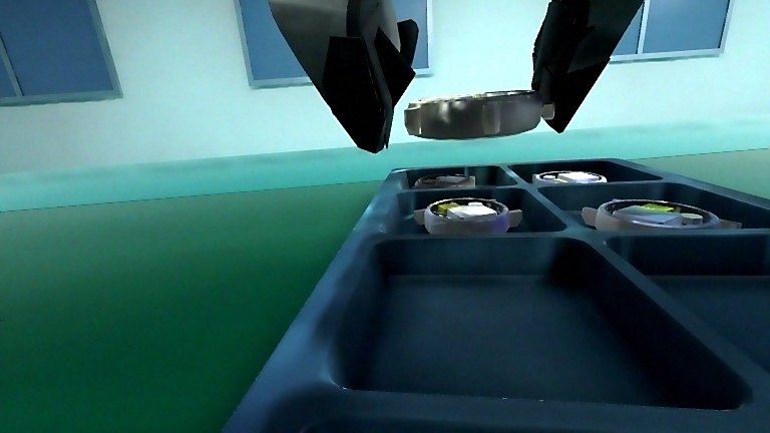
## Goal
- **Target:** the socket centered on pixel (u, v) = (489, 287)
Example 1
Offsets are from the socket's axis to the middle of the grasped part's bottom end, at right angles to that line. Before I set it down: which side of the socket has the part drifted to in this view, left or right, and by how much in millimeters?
Left, 5.1 millimeters
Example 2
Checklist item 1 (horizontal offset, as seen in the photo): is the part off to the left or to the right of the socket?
Left
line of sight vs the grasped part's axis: 82 degrees
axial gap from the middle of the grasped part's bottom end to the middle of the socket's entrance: 33.3 mm
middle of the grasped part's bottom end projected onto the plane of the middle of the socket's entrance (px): [470, 236]
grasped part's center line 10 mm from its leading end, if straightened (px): [471, 95]
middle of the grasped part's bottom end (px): [471, 131]
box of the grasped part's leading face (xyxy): [410, 123, 537, 142]
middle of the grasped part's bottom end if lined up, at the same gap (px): [493, 142]
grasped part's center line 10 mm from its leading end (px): [471, 95]
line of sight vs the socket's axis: 60 degrees
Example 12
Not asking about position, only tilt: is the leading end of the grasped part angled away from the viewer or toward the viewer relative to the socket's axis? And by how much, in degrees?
away, 4 degrees
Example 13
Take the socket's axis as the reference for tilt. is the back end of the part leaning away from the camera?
no
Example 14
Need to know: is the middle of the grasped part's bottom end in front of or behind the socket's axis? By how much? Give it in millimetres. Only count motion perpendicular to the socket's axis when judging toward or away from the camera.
behind, 32.5 mm
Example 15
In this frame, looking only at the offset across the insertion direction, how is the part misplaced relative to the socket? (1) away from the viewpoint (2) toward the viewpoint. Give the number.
1
